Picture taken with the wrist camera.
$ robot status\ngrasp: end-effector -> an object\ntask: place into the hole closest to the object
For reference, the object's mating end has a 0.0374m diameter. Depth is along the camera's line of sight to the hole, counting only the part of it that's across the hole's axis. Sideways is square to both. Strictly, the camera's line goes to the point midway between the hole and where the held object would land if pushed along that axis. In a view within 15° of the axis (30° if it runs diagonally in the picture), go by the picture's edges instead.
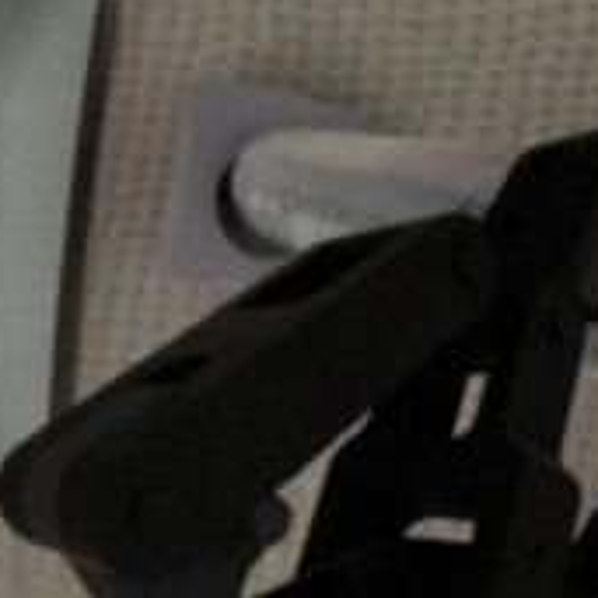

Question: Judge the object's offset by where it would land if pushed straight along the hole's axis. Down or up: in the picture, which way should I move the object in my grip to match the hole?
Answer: down
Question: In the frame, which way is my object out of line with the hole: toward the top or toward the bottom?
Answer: top
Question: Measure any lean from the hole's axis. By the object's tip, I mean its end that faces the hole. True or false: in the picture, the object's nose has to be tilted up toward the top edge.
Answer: False
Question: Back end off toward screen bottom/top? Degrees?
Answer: Toward screen bottom, 14°
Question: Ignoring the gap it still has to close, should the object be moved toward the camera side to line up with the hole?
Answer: Yes
